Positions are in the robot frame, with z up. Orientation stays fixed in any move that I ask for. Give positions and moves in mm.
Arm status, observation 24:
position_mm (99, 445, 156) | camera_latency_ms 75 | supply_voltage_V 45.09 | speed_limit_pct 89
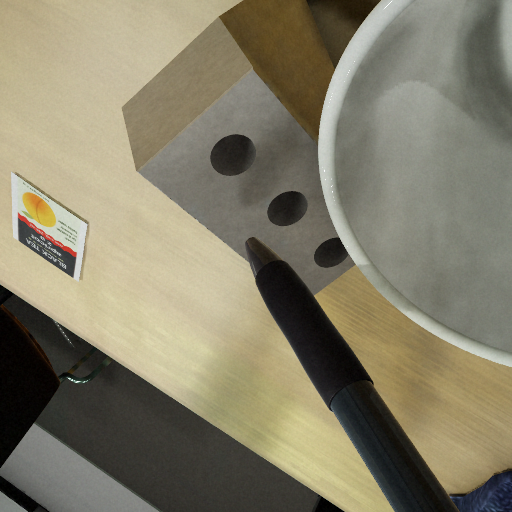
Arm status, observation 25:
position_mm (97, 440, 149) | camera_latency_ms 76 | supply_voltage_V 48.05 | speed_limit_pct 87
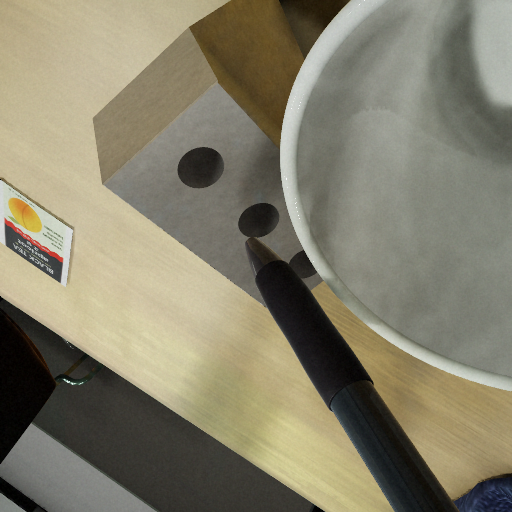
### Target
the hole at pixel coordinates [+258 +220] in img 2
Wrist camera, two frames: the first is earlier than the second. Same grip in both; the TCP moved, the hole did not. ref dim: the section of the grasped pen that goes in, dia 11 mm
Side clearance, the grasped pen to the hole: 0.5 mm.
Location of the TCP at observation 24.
(99, 445, 156)
